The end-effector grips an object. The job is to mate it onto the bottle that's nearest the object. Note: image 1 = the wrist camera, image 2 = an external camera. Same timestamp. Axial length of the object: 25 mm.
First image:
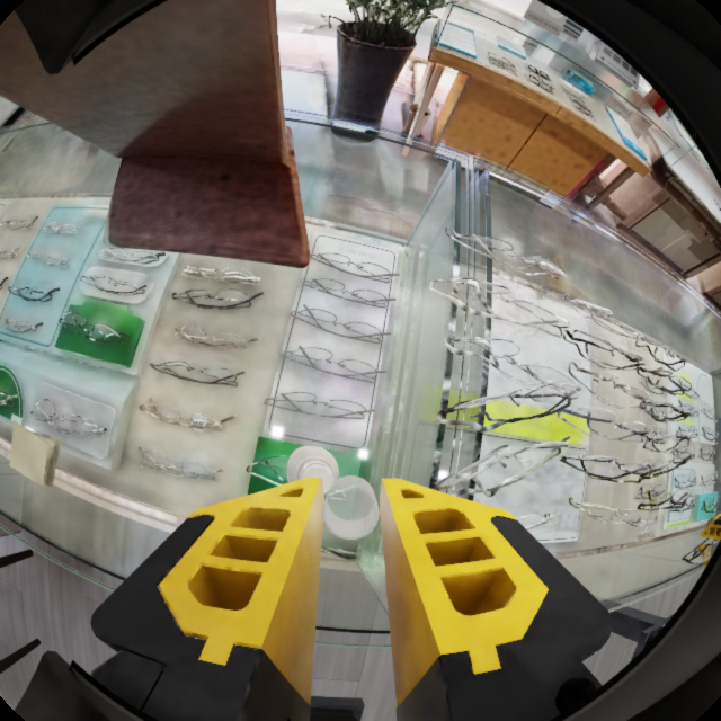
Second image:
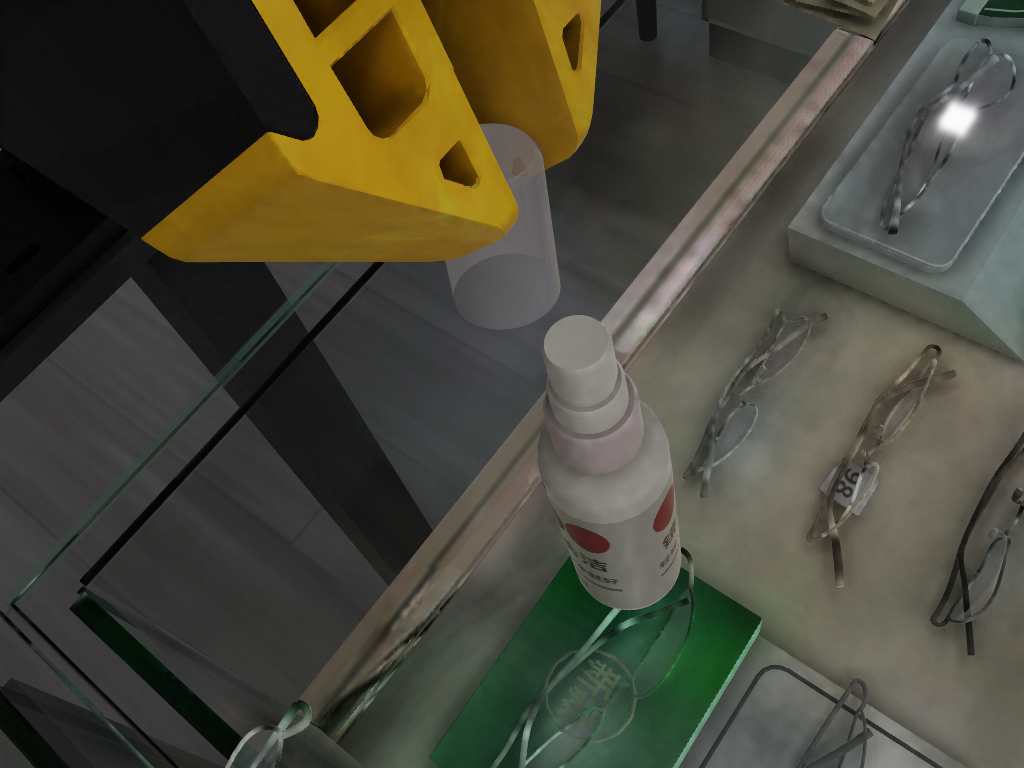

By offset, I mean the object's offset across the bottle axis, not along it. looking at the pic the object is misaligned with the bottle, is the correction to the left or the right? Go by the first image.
to the left
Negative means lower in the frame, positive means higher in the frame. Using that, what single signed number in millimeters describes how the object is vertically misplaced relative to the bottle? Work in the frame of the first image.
-4 mm
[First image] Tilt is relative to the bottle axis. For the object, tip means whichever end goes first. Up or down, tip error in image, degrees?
Up 2°
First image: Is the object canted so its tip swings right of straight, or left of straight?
Right
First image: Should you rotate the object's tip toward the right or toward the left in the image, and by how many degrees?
Toward the left, 9°
